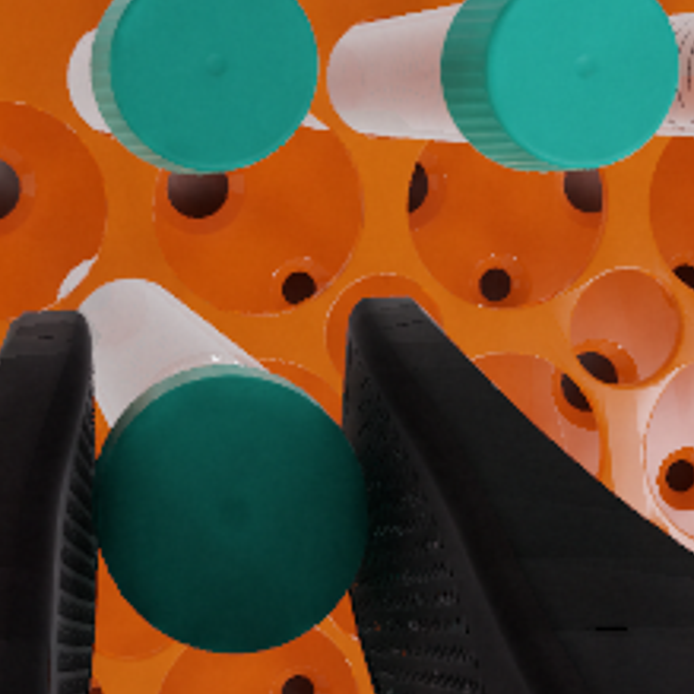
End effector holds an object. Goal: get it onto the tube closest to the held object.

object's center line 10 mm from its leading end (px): (232, 511)
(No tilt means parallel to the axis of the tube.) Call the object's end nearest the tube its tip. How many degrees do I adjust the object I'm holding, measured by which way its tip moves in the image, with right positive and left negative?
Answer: -8°
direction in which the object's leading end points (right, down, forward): [0.00, 0.14, 0.99]
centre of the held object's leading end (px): (224, 499)
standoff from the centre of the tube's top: 20 mm
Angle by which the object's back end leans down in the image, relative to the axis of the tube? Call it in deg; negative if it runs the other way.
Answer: -11
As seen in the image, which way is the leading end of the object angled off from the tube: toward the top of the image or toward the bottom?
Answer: bottom
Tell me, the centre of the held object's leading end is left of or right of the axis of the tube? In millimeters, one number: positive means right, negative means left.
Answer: -3
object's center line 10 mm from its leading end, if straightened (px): (251, 537)
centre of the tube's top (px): (213, 438)
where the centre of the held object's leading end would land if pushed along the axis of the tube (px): (183, 439)
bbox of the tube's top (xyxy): [126, 353, 297, 525]
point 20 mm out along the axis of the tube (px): (259, 497)
